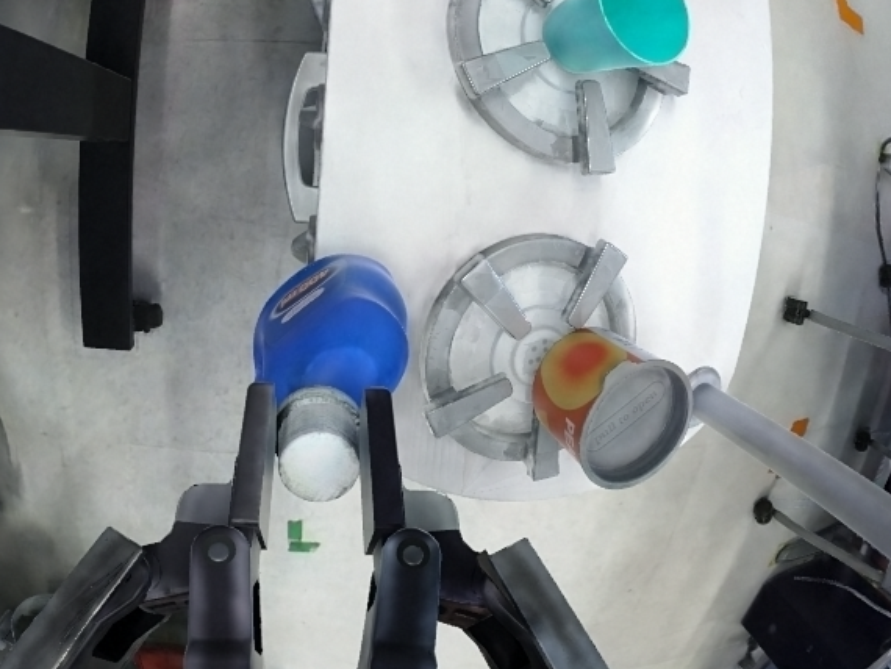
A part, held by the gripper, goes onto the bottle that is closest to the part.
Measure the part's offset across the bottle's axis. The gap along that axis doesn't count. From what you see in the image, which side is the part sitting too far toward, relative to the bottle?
The left

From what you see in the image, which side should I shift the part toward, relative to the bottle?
The right

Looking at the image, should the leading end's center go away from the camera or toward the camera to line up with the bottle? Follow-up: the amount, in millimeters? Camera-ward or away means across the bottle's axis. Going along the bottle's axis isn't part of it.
Away, 1 mm

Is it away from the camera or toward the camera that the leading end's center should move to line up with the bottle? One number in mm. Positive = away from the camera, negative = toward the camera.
1

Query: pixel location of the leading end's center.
(318, 427)

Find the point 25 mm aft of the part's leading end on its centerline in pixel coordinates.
(319, 469)

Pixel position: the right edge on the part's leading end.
(363, 423)

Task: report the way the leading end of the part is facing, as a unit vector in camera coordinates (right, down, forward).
[0.00, -0.18, 0.98]

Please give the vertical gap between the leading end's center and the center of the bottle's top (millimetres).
20 mm

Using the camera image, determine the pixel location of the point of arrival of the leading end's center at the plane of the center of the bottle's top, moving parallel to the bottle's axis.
(316, 397)

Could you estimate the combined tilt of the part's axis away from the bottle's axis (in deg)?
4°
